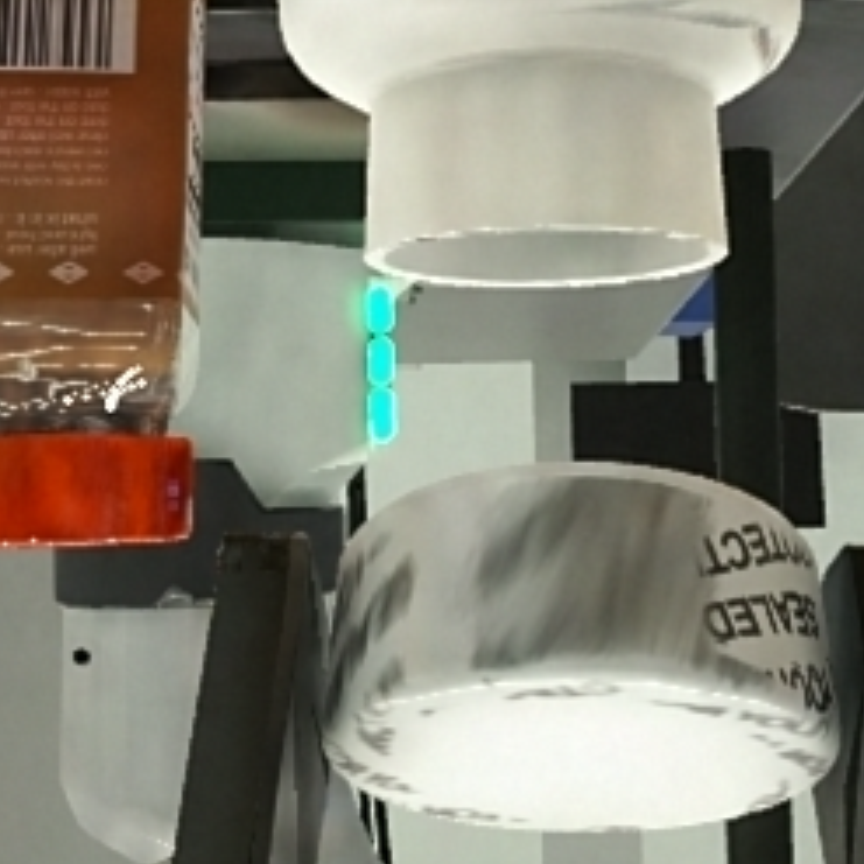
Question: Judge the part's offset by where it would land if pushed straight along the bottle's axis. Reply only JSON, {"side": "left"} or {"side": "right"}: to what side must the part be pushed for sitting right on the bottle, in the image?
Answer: {"side": "left"}
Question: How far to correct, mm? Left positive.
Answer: 1.9 mm
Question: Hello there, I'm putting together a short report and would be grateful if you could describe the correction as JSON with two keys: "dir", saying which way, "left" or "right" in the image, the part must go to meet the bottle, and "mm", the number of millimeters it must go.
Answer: {"dir": "left", "mm": 1.9}
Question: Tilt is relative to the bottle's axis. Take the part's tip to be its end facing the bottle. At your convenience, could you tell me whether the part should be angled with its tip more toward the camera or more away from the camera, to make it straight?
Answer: Toward
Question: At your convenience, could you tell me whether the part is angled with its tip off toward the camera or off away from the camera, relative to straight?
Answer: Away
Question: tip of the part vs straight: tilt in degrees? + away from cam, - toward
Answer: +26°
